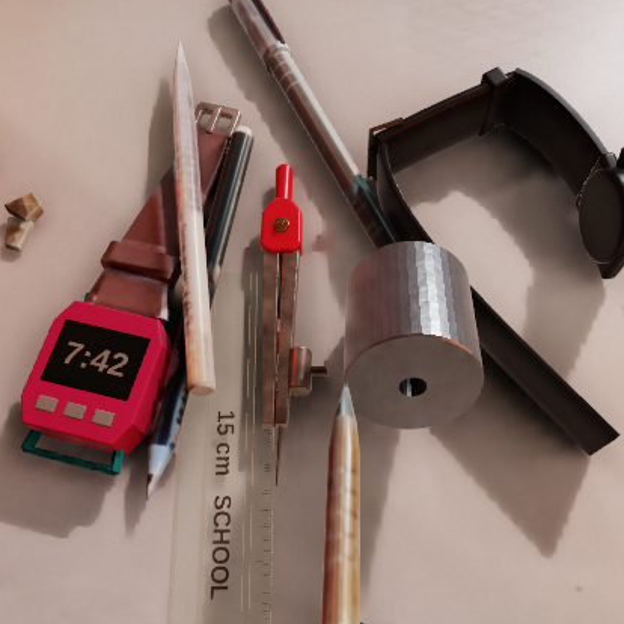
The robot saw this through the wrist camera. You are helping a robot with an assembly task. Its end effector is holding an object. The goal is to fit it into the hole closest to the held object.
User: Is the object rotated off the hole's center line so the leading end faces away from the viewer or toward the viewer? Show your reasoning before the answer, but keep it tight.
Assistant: Leading end at [345, 382]
50 mm back along its center line: [340, 573]
If it were straight, that would be at [339, 570]
The difference has a component of 3.0 px away from the viewer
At about 2.16 px/mm, that's 3.0 / 2.16 = 1.4 mm
Its rear end leans asin(1.4 / 50) = 2° that way, so its leading end points toward the viewer
So: toward

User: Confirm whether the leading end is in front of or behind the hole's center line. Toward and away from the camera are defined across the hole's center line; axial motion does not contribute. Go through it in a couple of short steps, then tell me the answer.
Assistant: Leading end at [345, 382], hole at [412, 387]
Gap along the axis ≈ 3.4 mm
Pushed straight in, it lands at [345, 372]
Its miss has a component of 15.6 px toward the viewer
Scale that way ≈ 2.67 px/mm
Offset = 15.6 / 2.67 = 5.8 mm
So: in front
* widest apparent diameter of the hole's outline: 28 px
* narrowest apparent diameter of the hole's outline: 19 px
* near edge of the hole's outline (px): [413, 377]
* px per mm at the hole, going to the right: 3.9
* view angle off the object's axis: 49°
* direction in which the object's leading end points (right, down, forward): [0.03, -0.81, 0.58]
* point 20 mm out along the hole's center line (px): [416, 450]
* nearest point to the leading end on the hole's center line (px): [413, 397]
